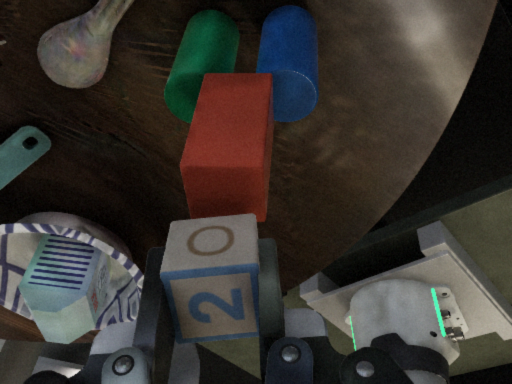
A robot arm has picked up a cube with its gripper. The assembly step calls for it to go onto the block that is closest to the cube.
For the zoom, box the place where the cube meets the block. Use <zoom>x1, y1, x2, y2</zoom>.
<zoom>120, 110, 360, 350</zoom>
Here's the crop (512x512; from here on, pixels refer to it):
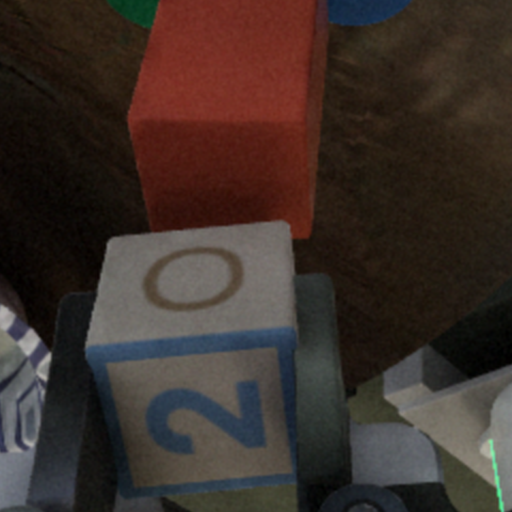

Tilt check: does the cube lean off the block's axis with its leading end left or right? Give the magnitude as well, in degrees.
Left, 4 degrees

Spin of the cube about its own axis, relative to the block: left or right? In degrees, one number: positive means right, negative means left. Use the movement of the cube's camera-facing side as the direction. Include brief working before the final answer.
Across its leading end, its midline runs from (122, 308) to (297, 291)
Matched to the block, that would run from (122, 304) to (297, 295)
So it's rolled about 3° left
Final answer: -3

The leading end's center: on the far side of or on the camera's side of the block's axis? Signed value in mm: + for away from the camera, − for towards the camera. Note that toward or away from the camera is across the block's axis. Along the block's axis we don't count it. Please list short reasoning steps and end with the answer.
Leading end at (209, 299), block at (222, 183)
Gap along the axis ≈ 13.0 mm
Pushed straight on, it lands at (219, 243)
Its miss has a component of 59.4 px away from the camera
Scale that way ≈ 3.73 px/mm
Offset = 59.4 / 3.73 = 15.9 mm
Final answer: 15.9

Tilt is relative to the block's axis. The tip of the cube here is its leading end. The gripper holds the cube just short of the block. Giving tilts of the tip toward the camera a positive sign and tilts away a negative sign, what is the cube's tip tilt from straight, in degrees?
-18°

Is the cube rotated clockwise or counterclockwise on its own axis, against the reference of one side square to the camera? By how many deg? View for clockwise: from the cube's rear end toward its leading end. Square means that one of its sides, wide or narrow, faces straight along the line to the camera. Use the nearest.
Counterclockwise, 10 degrees

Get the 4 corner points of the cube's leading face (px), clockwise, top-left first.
(107, 234), (289, 216), (304, 360), (137, 376)

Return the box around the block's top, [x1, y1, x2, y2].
[123, 117, 311, 242]

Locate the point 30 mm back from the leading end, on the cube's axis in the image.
(203, 418)

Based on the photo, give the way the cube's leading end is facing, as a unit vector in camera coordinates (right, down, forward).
[-0.04, -0.48, 0.88]

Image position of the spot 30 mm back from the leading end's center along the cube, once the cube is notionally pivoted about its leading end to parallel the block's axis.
(184, 455)

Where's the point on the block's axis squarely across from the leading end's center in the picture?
(213, 240)
